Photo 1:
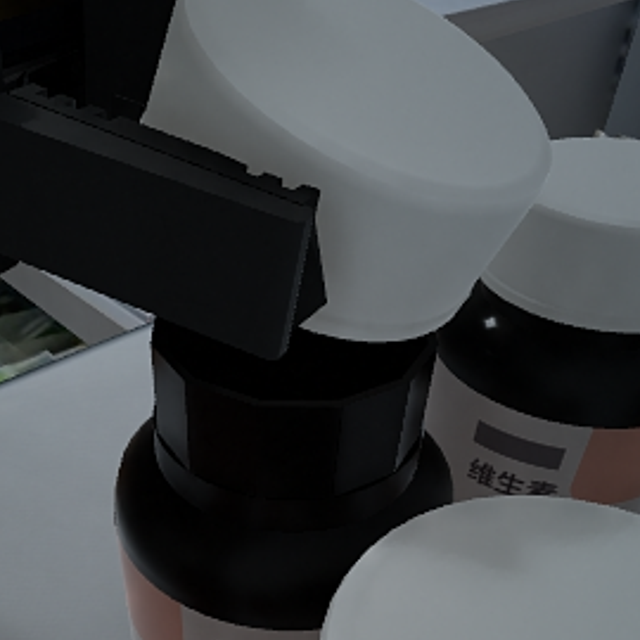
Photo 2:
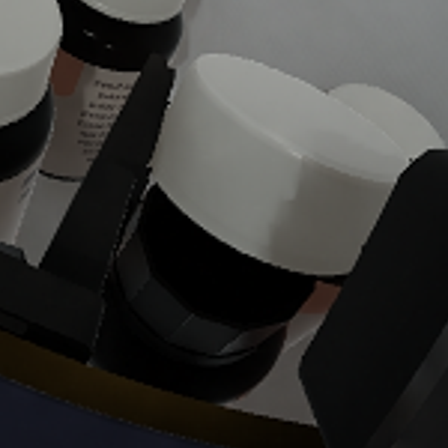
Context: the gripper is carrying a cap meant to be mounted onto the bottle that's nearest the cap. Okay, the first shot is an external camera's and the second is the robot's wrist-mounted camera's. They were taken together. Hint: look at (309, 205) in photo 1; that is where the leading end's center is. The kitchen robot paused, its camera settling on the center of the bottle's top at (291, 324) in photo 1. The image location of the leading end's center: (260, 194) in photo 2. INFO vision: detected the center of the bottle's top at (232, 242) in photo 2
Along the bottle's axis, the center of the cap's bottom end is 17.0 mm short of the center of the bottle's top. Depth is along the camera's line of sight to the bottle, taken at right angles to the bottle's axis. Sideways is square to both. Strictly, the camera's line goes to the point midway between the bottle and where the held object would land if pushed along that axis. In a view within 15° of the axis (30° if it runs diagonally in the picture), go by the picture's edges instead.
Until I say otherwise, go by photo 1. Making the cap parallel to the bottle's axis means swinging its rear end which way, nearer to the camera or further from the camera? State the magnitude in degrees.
Further, 11°

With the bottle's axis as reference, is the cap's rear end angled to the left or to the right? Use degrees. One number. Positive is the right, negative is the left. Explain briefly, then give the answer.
Leading end at (309, 205)
10 mm back along its center line: (343, 137)
If it were straight, that would be at (315, 124)
The difference has a component of 28.5 px to the right
At about 8.18 px/mm, that's 28.5 / 8.18 = 3.5 mm
Its rear end leans asin(3.5 / 10) = 20° that way, so its leading end points to the left
=> 20
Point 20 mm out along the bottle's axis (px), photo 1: (299, 185)
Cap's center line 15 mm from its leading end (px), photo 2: (296, 131)
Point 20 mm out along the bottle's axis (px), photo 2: (275, 192)
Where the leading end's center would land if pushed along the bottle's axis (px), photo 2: (225, 236)
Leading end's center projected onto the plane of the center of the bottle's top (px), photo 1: (302, 320)
